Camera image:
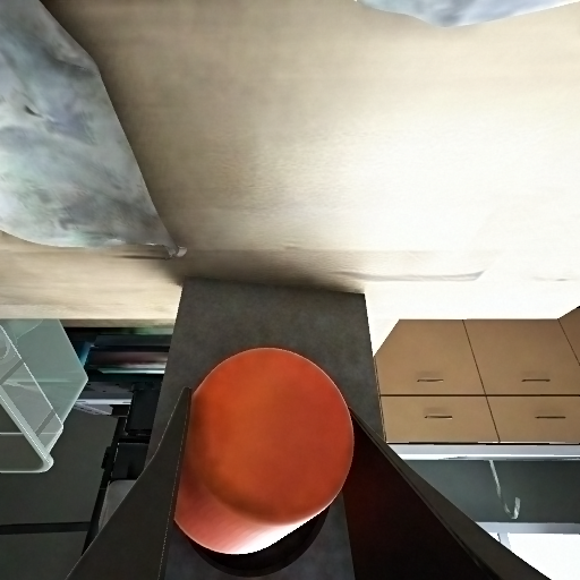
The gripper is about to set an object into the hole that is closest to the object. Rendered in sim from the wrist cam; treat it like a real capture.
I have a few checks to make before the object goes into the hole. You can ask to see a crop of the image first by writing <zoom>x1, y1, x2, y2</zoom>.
<zoom>90, 250, 420, 580</zoom>
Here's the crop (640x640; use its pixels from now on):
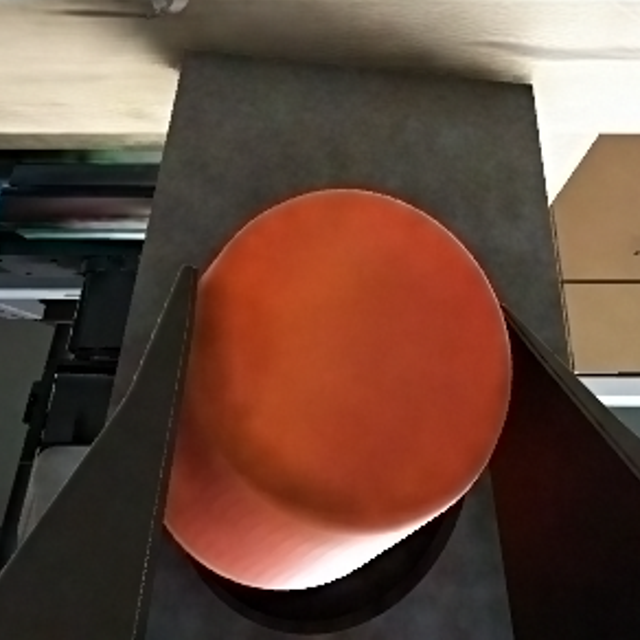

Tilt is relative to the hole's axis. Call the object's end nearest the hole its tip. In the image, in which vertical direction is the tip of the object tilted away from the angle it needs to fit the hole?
Down

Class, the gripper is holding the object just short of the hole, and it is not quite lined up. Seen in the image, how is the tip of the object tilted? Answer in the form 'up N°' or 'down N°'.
down 13°

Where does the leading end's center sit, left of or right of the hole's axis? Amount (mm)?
left, 8.6 mm

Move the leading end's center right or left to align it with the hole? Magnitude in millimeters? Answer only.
right, 8.6 mm

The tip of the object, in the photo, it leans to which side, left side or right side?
left

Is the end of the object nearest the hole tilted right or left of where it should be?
left

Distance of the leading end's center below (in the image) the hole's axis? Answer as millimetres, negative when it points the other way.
-8.4

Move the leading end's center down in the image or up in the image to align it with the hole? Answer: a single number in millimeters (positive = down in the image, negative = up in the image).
8.4

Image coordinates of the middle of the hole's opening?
(326,433)

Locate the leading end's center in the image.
(297,393)

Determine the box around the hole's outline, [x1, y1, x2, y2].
[167, 277, 471, 634]

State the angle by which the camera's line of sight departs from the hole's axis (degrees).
5 deg

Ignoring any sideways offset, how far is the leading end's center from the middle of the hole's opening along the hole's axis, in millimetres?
Can't tell exactly from nearly end-on: roughly 0 to 15 mm. A side view would help.

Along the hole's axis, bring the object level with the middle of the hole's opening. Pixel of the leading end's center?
(295,395)

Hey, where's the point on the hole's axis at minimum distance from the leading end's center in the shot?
(330,433)
